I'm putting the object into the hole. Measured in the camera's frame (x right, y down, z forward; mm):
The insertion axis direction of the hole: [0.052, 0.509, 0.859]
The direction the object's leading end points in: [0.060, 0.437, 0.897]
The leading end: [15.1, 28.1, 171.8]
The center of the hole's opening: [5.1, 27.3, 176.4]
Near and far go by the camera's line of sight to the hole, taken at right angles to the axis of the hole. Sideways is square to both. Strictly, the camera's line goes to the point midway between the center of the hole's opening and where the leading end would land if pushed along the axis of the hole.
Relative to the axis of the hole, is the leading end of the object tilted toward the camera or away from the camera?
away
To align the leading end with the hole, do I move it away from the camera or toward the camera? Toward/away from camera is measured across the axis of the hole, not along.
away
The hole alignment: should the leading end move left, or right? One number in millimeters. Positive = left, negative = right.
+10.2
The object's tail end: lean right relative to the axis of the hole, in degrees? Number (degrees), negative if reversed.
0
